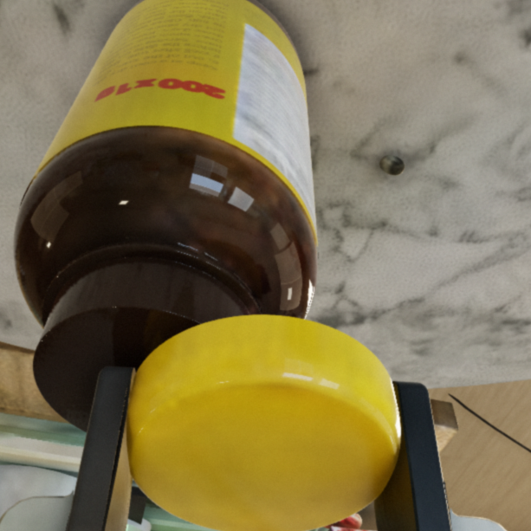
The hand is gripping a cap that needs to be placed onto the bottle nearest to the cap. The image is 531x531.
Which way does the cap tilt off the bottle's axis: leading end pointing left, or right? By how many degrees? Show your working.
Leading end at (261, 412)
10 mm back along its center line: (261, 451)
If it were straight, that would be at (260, 452)
The difference has a component of 0.6 px right
At about 4.9 px/mm, that's 0.6 / 4.9 = 0.1 mm
Its rear end leans asin(0.1 / 10) = 1° that way, so its leading end points left
=> Left, 1 degree

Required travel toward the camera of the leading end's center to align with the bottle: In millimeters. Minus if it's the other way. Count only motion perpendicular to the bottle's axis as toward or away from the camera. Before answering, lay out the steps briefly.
Leading end at (261, 412), bottle at (144, 388)
Gap along the axis ≈ 5.9 mm
Pushed straight on, it lands at (262, 391)
Its miss has a component of 10.0 px toward the camera
Scale that way ≈ 2.85 px/mm
Offset = 10.0 / 2.85 = 3.5 mm
=> -3.5

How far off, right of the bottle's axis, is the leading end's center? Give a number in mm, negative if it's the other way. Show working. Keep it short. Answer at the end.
Leading end at (261, 412), bottle at (144, 388)
Gap along the axis ≈ 5.9 mm
Pushed straight on, it lands at (262, 391)
Its miss has a component of 116.7 px right
Scale that way ≈ 4.51 px/mm
Offset = 116.7 / 4.51 = 25.9 mm
=> 25.9

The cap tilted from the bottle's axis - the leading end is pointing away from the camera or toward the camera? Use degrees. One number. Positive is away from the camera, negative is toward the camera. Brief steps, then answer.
If it were straight, the cap would be seen about 53° from end-on
It's seen about 50° from end-on
Its rear end leans 53 - 50 = 3° toward the camera, so its leading end points away from the camera
=> 3
